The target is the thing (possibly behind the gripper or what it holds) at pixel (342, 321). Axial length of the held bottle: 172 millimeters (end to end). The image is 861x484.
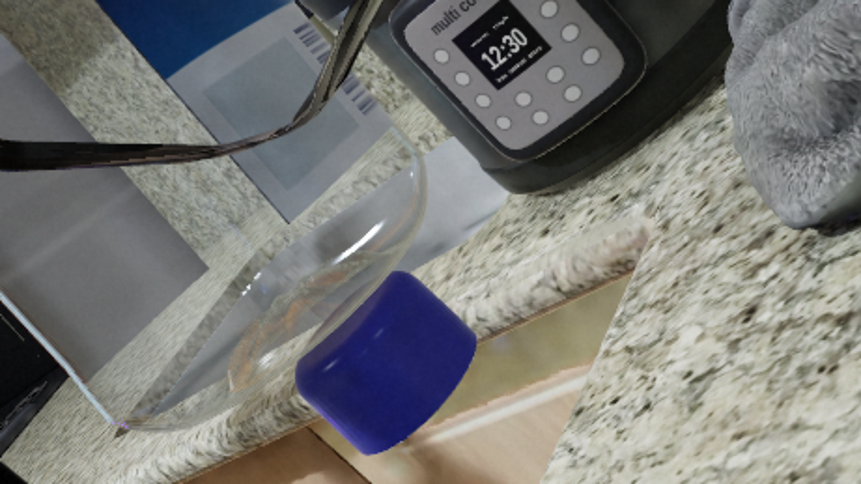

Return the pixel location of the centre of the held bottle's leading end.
(310, 327)
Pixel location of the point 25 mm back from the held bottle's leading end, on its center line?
(216, 219)
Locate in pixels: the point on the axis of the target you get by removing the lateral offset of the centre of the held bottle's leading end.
(322, 302)
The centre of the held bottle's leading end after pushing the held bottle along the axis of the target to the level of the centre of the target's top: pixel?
(331, 346)
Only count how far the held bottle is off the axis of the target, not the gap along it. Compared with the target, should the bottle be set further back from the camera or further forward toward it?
Further back
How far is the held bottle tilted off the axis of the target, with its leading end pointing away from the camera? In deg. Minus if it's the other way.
-6
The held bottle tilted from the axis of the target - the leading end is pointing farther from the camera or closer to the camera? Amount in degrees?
6 degrees closer
